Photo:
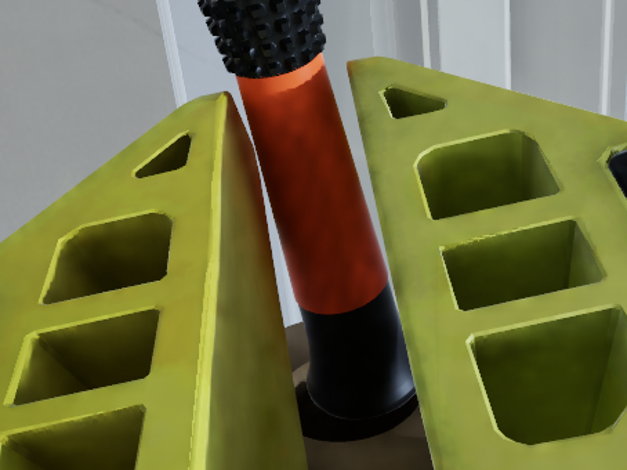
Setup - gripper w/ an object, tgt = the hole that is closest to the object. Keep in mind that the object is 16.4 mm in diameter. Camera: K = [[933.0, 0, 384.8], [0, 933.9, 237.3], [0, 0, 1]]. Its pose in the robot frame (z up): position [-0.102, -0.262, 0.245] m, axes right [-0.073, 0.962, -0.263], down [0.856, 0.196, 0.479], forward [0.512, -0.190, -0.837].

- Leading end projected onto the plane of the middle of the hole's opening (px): (369, 386)
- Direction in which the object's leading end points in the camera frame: [0.19, 0.80, 0.57]
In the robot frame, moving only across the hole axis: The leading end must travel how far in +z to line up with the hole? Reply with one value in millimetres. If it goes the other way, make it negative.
1.6
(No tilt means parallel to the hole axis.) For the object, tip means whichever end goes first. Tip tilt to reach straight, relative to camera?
6° toward the camera.
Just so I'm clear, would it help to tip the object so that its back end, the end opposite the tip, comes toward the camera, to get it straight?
No
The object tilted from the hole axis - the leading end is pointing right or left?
Right
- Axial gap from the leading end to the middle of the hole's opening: 1.4 mm
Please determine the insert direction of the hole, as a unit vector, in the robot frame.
[0.98, 0.18, 0.00]
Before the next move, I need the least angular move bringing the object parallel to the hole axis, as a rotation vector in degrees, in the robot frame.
[1, -8, -4]
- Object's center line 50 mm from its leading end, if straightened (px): (320, 16)
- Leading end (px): (368, 378)
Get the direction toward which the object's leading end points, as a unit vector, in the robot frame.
[0.96, 0.24, -0.14]
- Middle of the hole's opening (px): (349, 392)
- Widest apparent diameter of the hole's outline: 148 px
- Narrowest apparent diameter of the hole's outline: 90 px
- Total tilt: 9 degrees
